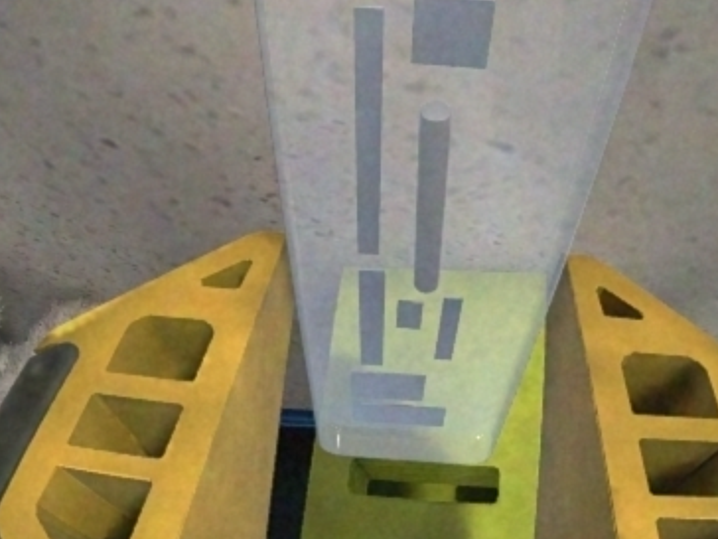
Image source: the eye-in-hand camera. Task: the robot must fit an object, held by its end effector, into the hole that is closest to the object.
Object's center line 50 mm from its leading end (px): (416, 334)
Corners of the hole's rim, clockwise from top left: (351, 456), (500, 466), (498, 504), (346, 493)
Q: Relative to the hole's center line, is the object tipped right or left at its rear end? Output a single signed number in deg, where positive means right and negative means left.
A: 9
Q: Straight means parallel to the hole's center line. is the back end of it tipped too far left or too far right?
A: right
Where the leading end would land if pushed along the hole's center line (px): (422, 482)
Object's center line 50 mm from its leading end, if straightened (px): (366, 367)
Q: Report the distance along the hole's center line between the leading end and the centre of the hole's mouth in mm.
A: Hard to tell when looking along the axis: probably 29 to 50 mm. A side view would help.
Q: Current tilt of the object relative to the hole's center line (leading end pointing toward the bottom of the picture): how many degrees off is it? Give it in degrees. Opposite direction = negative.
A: 6
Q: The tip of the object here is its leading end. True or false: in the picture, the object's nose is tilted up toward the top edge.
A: False
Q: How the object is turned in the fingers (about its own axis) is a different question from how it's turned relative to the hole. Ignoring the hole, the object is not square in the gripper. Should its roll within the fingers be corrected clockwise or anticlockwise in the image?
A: Clockwise
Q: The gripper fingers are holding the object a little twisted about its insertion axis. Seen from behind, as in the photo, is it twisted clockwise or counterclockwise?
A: Counterclockwise
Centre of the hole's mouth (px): (423, 481)
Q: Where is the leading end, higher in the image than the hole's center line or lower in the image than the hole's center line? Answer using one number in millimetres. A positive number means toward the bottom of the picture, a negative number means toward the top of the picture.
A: 0
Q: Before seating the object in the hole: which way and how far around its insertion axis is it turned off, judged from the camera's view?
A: counterclockwise 3°
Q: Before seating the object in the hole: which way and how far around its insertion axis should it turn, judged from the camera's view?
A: clockwise 3°
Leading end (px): (405, 447)
